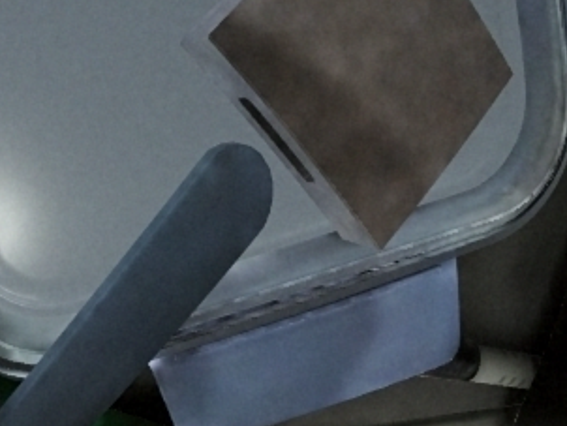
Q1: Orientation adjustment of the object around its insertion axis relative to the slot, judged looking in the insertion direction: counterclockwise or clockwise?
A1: counterclockwise
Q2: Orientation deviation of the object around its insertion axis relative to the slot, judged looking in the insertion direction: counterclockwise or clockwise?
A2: clockwise
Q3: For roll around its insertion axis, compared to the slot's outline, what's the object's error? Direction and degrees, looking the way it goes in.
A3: Clockwise 18°
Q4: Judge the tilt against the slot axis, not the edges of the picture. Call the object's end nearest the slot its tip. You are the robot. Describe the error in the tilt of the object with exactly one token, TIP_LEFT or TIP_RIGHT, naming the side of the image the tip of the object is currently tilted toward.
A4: TIP_LEFT
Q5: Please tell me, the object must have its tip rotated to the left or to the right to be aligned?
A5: To the right.
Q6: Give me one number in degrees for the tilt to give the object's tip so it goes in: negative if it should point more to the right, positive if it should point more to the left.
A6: -3°
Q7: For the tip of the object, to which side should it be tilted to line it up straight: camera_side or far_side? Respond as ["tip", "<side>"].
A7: ["tip", "camera_side"]
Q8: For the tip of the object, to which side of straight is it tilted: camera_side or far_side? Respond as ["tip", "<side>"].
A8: ["tip", "far_side"]
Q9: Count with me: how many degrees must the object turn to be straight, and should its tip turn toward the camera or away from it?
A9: 4 degrees, toward the camera.
